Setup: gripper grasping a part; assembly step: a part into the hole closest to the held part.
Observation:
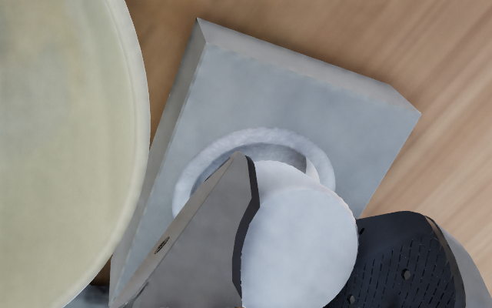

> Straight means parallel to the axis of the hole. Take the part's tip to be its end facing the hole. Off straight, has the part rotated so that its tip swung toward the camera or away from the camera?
Away from the camera
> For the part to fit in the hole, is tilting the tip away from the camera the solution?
No
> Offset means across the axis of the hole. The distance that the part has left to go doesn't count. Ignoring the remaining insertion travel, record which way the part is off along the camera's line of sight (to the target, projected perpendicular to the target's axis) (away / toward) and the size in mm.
Away, 0.7 mm
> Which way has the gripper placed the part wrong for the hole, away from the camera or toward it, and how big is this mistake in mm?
Away from the camera, 0.7 mm.
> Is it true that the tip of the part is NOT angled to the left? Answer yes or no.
no
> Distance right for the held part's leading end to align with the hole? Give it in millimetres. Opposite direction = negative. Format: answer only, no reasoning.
0.4
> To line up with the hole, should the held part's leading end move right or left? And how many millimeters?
Right, 0.4 mm
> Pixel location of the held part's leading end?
(262, 222)
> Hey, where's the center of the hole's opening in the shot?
(255, 200)
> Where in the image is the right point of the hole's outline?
(319, 178)
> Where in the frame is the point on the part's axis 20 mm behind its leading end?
(289, 250)
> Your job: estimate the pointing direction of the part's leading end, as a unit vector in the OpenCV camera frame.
[-0.31, -0.23, 0.92]
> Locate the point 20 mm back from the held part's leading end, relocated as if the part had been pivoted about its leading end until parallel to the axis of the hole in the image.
(279, 271)
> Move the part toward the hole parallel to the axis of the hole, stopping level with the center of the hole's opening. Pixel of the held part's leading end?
(255, 202)
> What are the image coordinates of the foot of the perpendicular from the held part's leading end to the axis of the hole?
(262, 219)
